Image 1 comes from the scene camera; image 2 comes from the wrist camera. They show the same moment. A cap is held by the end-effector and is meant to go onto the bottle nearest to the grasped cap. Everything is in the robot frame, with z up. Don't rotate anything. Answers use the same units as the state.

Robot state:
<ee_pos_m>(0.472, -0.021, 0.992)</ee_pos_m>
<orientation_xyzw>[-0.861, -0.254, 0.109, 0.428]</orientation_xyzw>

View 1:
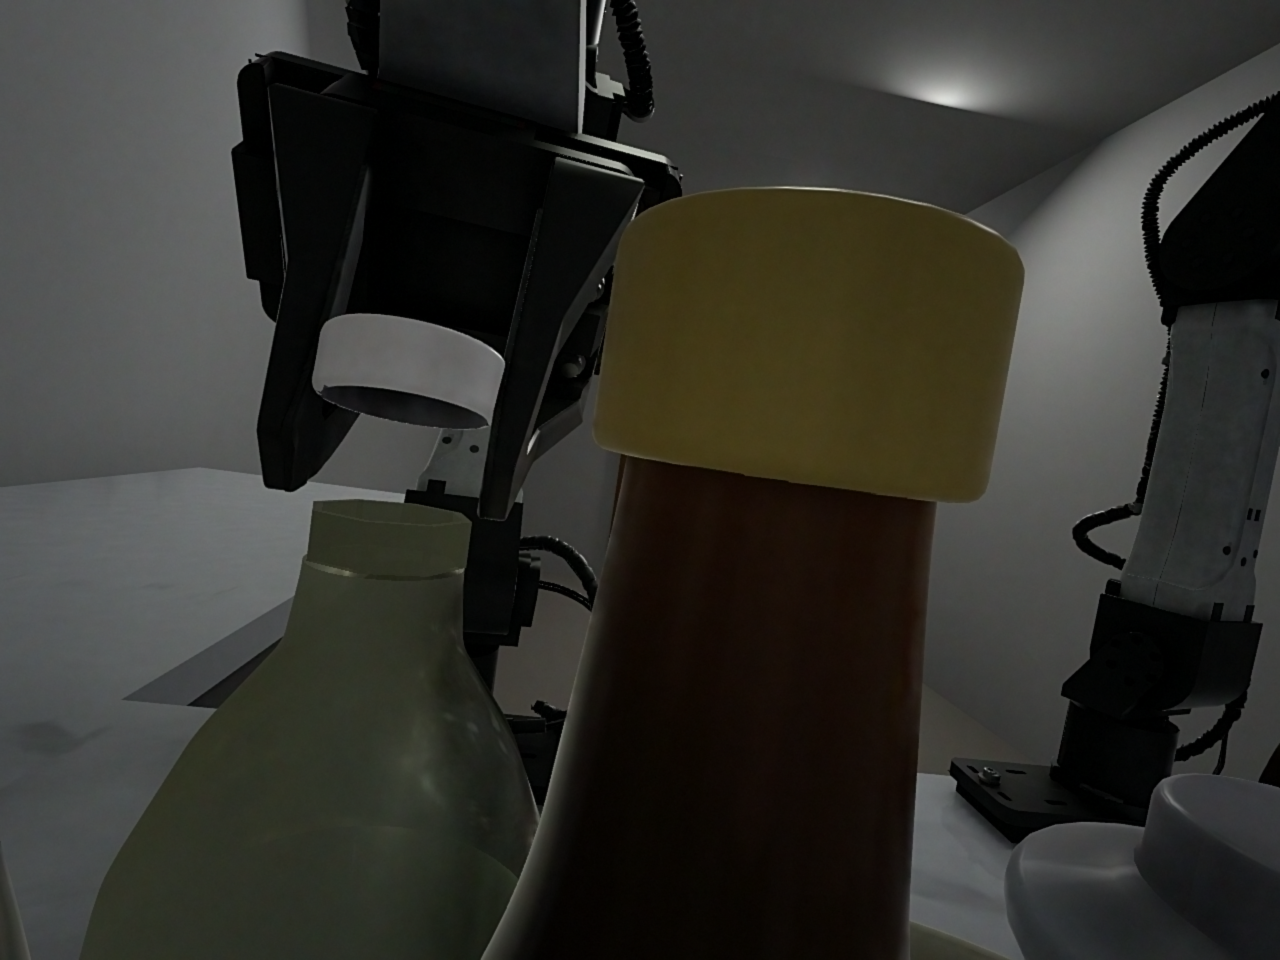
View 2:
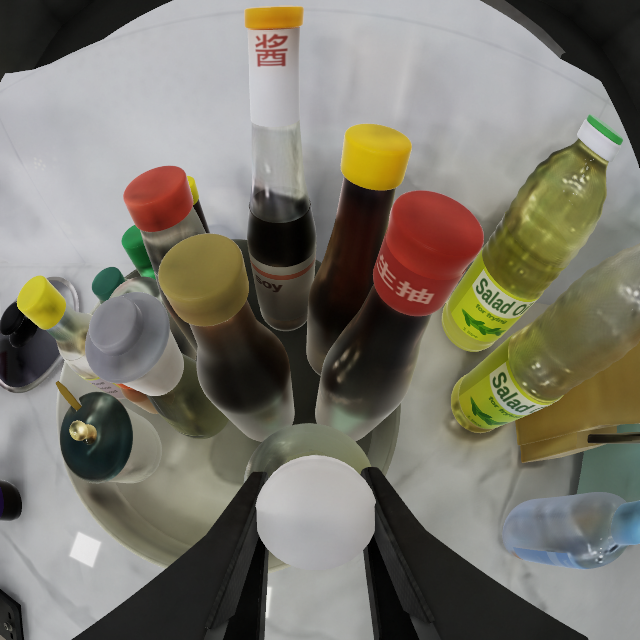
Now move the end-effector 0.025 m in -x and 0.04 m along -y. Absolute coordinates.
(0.447, -0.061, 0.992)
